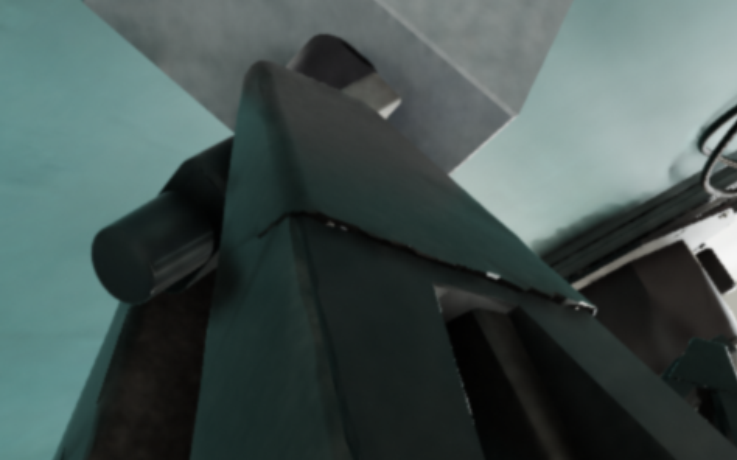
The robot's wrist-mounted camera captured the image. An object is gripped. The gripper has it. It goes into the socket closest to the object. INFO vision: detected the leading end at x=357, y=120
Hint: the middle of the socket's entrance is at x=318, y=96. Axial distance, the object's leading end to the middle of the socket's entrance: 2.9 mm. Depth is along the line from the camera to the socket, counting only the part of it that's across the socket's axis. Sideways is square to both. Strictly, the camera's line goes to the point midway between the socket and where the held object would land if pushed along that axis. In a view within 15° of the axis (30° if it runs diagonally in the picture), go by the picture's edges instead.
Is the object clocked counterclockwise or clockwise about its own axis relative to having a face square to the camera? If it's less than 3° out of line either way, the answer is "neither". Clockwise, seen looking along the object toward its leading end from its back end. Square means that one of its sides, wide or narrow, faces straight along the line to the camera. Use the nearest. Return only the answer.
counterclockwise
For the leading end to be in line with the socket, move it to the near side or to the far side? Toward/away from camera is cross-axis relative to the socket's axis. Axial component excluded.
far side
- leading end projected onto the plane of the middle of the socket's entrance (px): x=367, y=106
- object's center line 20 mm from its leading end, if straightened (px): x=272, y=231
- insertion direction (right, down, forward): [0.43, -0.46, 0.78]
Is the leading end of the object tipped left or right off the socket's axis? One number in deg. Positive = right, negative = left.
12.1
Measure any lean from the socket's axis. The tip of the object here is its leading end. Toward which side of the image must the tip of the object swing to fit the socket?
Left
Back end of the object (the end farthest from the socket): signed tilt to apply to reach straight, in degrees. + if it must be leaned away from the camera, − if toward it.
6.8°
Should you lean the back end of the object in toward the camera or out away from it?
away
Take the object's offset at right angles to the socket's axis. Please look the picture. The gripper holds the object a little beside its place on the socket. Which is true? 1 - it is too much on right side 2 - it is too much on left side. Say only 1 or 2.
1
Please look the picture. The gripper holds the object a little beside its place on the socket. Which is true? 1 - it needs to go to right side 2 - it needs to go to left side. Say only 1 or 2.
2
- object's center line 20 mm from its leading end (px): x=251, y=185
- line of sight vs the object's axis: 34.7°
